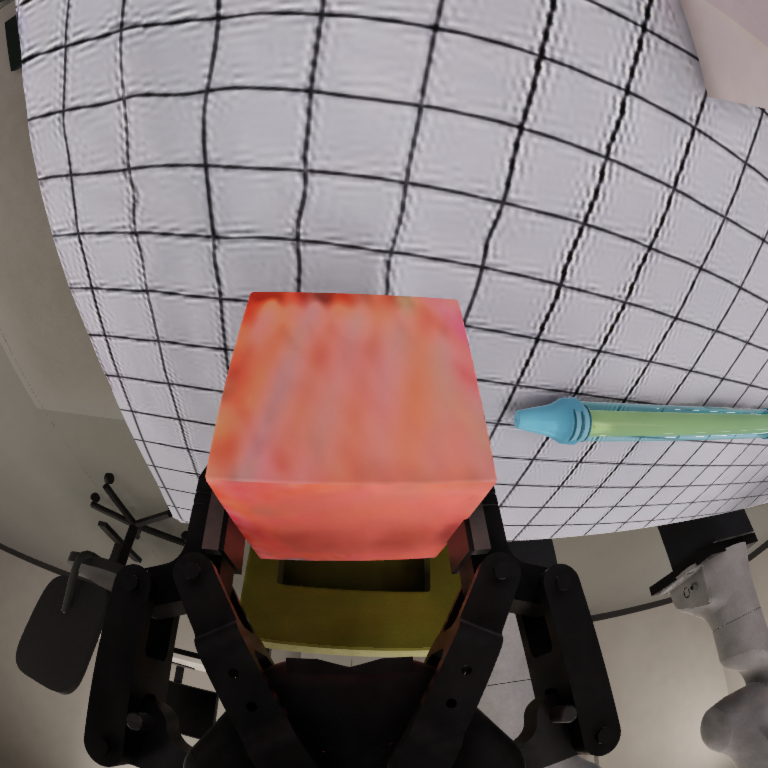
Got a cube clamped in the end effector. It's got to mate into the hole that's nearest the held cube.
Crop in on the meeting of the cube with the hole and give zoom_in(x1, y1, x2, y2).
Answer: zoom_in(100, 230, 530, 660)
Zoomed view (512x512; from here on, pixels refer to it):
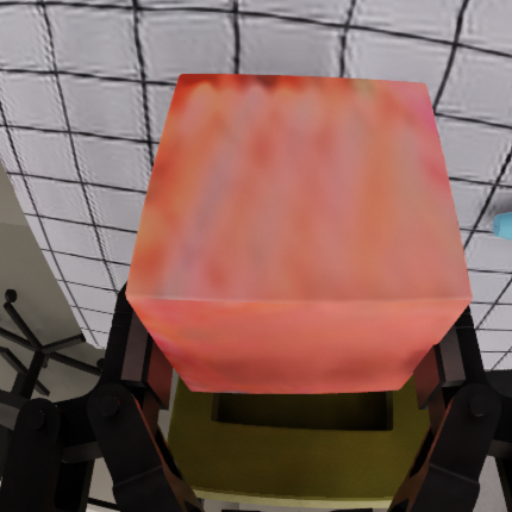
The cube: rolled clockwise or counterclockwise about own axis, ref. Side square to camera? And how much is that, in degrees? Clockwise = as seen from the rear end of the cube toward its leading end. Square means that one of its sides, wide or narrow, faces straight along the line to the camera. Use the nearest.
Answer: 2° counterclockwise
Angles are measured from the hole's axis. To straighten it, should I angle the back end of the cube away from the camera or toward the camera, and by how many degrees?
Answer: Away from the camera, 7 degrees
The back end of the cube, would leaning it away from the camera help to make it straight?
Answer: Yes
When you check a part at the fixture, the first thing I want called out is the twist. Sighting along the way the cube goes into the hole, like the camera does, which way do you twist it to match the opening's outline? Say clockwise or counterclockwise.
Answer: clockwise
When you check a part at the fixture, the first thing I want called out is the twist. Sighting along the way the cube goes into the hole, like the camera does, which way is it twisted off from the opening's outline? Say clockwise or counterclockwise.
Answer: counterclockwise
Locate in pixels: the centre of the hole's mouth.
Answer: (304, 348)
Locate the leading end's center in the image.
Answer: (291, 300)
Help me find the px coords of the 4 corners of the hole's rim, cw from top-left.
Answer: (229, 275), (386, 284), (396, 430), (205, 420)
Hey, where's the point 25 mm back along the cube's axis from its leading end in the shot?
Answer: (292, 264)
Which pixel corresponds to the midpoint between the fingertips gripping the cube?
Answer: (292, 279)
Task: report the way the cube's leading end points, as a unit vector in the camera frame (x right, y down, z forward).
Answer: [-0.10, 0.65, 0.76]
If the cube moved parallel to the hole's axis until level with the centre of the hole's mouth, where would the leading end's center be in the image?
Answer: (291, 348)
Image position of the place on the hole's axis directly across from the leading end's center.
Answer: (306, 300)
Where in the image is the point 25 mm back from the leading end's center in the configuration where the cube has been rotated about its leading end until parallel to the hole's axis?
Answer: (292, 256)
